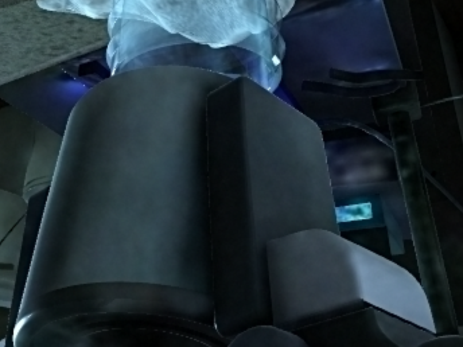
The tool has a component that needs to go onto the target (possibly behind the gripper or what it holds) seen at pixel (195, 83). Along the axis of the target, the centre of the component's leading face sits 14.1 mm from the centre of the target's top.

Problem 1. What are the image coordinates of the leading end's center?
(179, 145)
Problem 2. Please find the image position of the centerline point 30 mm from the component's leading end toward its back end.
(159, 292)
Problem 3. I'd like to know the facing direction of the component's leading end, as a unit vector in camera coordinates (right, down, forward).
[0.10, -0.71, 0.70]
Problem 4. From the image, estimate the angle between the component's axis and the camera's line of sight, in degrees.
51°
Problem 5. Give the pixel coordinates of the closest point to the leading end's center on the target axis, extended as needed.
(197, 148)
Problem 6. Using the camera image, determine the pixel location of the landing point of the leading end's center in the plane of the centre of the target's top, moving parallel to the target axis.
(178, 79)
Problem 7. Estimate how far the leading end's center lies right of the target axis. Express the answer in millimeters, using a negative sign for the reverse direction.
-3
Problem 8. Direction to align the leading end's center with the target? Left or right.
right
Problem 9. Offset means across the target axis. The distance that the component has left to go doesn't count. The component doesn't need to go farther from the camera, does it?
Yes, it does.
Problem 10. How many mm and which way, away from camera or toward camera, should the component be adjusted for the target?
2 mm away from the camera.
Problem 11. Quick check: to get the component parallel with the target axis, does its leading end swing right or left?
left
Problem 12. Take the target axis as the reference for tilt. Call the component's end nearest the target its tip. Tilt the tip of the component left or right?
Left
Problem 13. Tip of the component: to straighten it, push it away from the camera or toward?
Toward
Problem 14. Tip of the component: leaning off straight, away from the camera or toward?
Away
